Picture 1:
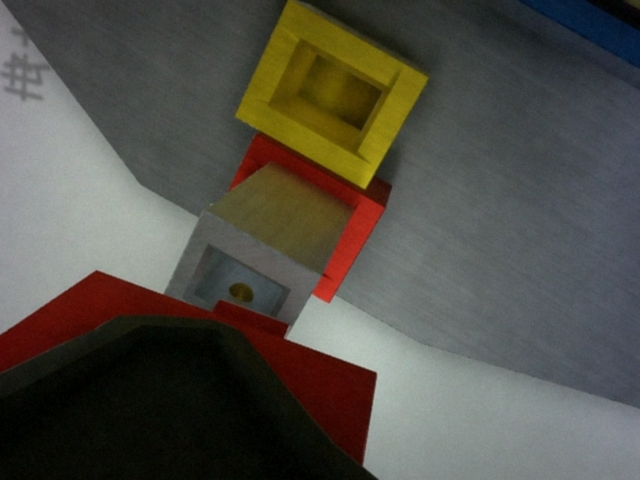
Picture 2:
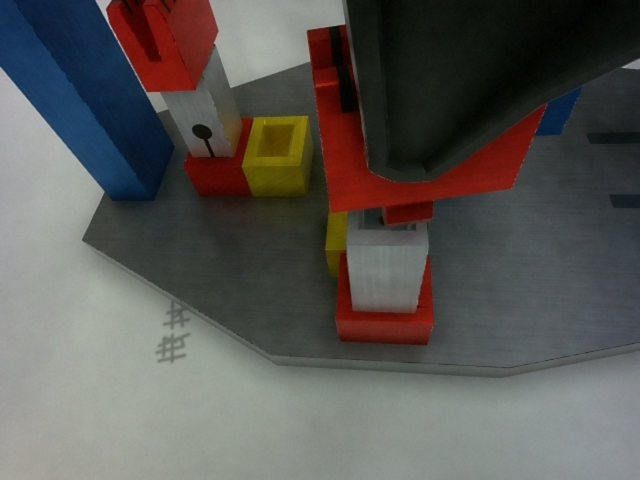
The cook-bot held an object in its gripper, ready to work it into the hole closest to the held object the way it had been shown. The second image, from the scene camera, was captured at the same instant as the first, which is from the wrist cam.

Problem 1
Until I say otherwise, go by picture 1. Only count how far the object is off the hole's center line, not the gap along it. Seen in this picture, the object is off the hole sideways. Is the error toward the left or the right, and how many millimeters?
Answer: Toward the right, 3.4 mm

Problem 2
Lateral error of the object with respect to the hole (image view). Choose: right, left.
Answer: Right

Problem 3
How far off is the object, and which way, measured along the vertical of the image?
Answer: 4.4 mm toward the bottom

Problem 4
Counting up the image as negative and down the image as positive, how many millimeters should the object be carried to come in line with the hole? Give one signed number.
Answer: -4.4 mm

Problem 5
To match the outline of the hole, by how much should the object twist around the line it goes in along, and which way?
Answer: Clockwise, 10.6°.
